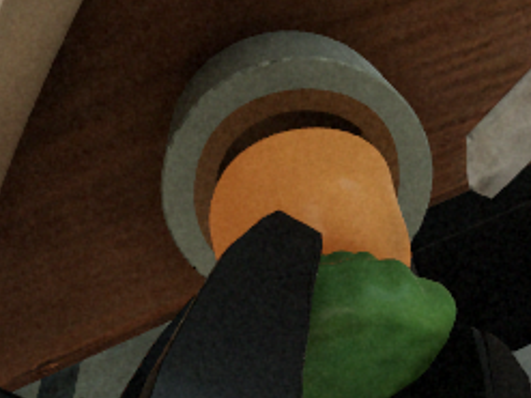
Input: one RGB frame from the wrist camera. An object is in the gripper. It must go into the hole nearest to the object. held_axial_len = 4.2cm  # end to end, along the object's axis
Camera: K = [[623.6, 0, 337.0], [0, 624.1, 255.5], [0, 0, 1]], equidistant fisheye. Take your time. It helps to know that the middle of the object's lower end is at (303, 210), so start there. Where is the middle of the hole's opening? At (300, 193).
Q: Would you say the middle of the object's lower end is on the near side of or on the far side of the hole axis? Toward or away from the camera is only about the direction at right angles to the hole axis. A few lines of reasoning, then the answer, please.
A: Leading end at (303, 210), hole at (300, 193)
Gap along the axis ≈ 23.9 mm
Pushed straight in, it lands at (289, 165)
Its miss has a component of 29.9 px to the near side
Scale that way ≈ 3.79 px/mm
Offset = 29.9 / 3.79 = 7.9 mm
Answer: near side
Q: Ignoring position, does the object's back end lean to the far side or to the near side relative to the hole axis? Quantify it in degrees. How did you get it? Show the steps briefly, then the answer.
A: If it were straight, the object would be seen about 28° from end-on
It's seen about 37° from end-on
Its back end leans 37 - 28 = 9° to the far side, so its leading end points to the near side
Answer: far side, 9°
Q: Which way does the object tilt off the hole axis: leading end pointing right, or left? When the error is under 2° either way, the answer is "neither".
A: neither
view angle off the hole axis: 27°
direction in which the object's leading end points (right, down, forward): [-0.23, -0.62, 0.75]
